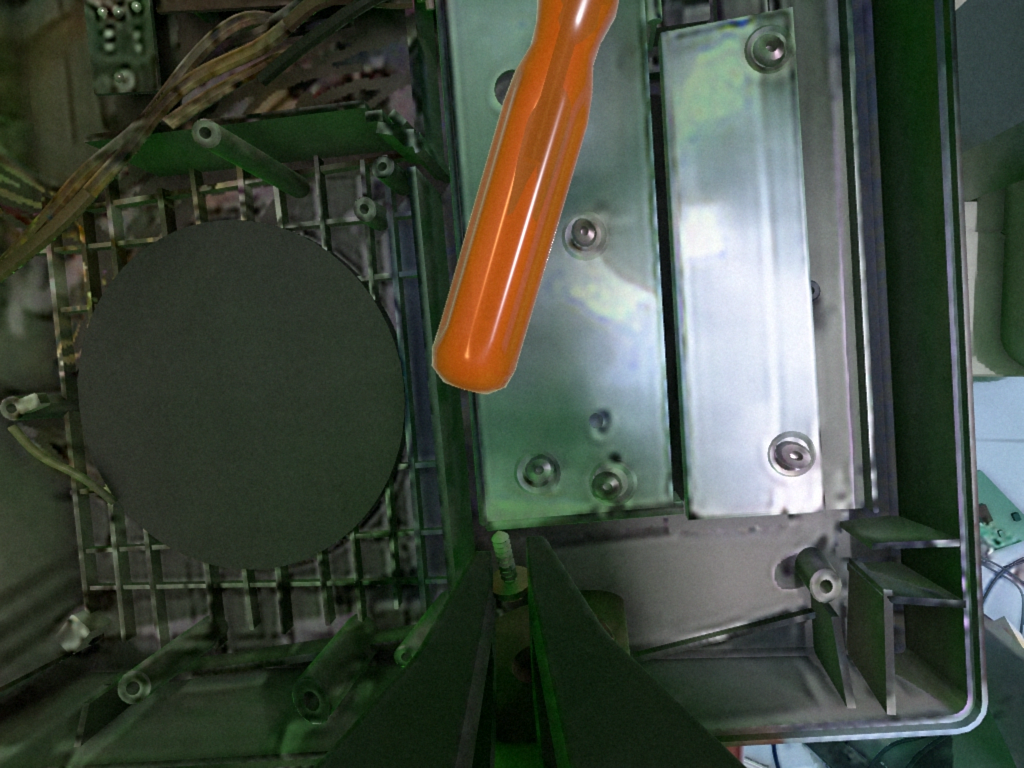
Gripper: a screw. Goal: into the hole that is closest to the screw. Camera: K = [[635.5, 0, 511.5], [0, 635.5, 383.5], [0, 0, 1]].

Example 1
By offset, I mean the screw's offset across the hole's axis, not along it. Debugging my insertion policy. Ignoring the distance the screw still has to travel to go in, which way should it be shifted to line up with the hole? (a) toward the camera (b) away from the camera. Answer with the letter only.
a

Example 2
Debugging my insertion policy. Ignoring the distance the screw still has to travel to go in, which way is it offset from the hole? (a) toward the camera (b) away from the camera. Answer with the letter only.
b

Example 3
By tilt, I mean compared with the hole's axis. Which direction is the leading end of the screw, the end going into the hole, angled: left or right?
left
